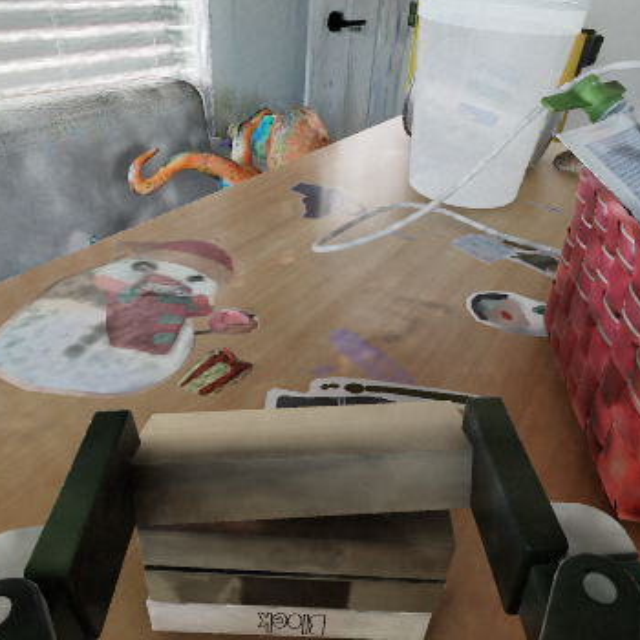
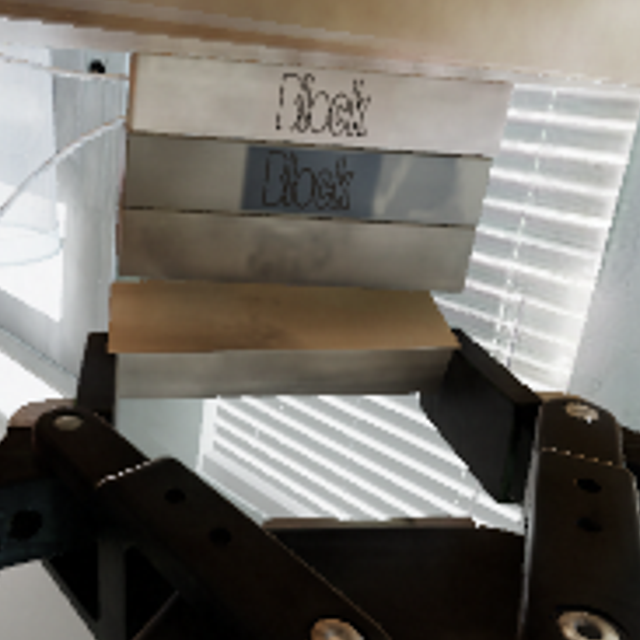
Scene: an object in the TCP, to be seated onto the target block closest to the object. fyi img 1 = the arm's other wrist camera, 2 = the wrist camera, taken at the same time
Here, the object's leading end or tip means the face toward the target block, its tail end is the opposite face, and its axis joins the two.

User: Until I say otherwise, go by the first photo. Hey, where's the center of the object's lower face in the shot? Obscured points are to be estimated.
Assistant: (305, 486)

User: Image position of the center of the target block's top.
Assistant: (300, 494)

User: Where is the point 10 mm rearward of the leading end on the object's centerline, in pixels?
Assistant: (304, 447)

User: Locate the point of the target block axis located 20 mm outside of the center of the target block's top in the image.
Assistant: (304, 438)

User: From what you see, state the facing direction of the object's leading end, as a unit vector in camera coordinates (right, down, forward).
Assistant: [0.03, 0.97, 0.25]

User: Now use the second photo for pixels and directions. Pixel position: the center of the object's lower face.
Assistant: (276, 311)

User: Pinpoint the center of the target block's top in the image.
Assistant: (281, 268)

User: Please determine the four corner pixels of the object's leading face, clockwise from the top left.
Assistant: (110, 280), (422, 276), (462, 347), (107, 353)

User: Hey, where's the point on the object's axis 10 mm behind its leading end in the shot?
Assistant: (271, 344)

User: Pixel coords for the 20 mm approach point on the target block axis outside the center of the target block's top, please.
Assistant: (270, 350)

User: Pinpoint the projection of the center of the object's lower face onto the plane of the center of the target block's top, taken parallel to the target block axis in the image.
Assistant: (281, 274)

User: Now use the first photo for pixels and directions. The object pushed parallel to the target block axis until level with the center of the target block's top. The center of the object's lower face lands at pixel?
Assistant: (304, 509)

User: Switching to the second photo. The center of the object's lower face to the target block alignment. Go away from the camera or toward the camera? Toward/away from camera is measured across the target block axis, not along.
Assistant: away

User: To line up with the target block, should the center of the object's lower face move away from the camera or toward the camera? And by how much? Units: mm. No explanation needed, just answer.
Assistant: away, 5 mm

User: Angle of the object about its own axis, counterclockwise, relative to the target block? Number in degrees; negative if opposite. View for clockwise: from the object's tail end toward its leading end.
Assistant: 3

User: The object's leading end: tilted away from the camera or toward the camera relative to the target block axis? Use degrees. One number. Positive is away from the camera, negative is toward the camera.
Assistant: -21
